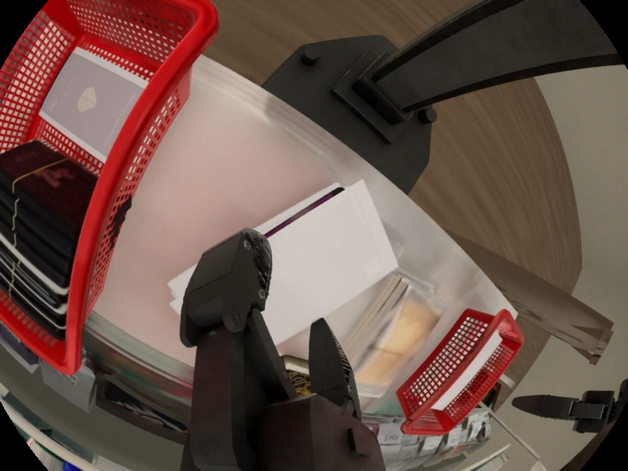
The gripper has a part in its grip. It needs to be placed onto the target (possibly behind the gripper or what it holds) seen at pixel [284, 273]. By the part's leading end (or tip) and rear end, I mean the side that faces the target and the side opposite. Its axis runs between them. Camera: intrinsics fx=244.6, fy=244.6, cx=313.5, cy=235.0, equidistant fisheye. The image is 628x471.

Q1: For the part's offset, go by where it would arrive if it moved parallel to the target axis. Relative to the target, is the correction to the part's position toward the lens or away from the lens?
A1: Toward the lens
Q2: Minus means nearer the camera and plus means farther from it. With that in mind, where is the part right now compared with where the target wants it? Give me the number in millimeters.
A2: +4.8 mm
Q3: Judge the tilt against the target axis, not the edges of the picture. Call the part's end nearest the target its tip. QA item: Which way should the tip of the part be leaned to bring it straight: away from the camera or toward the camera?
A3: The tip should be leaned 7° away from the camera.
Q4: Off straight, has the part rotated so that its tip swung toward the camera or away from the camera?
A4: Toward the camera
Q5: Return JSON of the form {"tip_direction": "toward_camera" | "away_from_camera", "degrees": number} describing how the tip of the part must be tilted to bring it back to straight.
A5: {"tip_direction": "away_from_camera", "degrees": 7}
